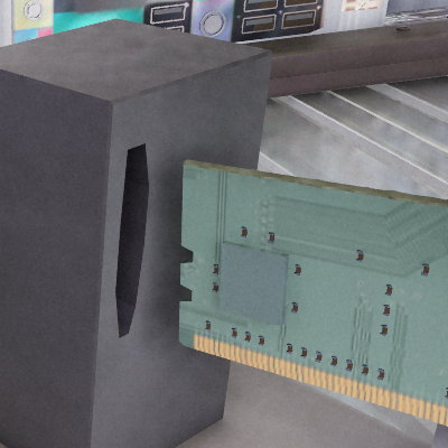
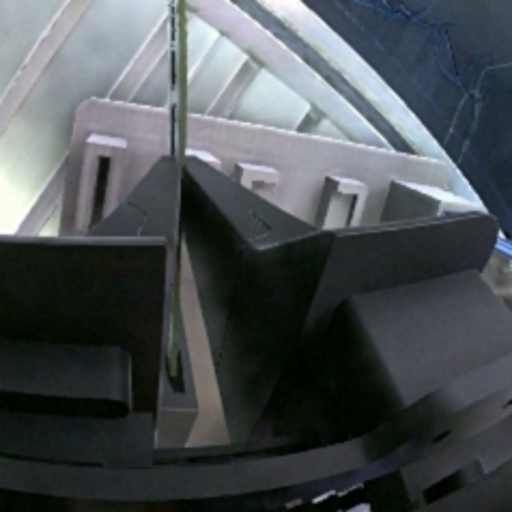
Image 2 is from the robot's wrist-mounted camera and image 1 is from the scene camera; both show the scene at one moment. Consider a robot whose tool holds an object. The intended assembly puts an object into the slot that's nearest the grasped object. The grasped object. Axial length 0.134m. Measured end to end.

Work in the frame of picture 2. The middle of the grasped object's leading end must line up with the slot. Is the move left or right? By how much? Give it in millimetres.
3 mm right
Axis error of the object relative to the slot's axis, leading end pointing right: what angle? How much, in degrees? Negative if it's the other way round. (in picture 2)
9
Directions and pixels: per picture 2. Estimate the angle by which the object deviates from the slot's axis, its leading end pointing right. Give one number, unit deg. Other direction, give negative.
9
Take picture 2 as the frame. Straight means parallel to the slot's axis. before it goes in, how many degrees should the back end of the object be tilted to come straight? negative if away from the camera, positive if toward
-7°
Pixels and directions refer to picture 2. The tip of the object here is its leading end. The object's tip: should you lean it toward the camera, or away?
toward
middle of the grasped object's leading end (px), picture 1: (181, 255)
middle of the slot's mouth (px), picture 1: (131, 245)
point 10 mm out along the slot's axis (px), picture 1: (183, 267)
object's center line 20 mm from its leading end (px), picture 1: (313, 286)
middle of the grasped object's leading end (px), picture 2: (170, 346)
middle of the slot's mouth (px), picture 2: (173, 362)
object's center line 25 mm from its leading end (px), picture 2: (173, 292)
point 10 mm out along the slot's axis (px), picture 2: (179, 342)
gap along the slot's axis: 7 mm
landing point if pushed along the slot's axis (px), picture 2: (166, 361)
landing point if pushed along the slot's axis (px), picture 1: (143, 239)
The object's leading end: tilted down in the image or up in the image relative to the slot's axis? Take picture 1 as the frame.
down
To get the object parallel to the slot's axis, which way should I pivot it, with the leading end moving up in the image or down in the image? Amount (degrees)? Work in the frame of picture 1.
9° up
